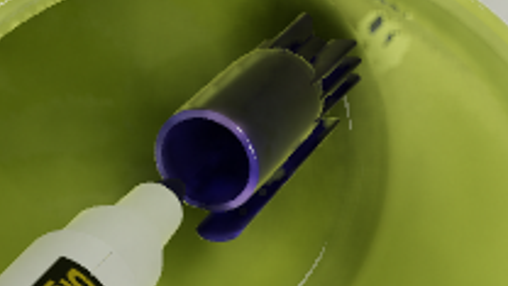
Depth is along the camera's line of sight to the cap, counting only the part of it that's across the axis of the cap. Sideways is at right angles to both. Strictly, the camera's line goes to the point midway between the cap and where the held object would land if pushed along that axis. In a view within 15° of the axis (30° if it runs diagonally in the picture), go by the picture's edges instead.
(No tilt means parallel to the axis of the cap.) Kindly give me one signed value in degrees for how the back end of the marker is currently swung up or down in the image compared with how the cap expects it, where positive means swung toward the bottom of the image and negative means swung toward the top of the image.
+2°
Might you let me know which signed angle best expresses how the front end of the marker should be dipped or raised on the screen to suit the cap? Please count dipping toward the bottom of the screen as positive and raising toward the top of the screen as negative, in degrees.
+2°
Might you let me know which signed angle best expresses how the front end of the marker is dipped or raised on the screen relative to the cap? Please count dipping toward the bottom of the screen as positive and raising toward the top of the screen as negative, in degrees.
-2°
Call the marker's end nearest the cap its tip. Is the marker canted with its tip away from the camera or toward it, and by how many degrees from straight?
Tip away from the camera, 2°
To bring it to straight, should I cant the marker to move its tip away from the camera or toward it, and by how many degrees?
Tip toward the camera, 2°
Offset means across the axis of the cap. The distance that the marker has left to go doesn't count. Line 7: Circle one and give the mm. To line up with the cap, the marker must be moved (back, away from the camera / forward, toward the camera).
Back, away from the camera, 8.0 mm
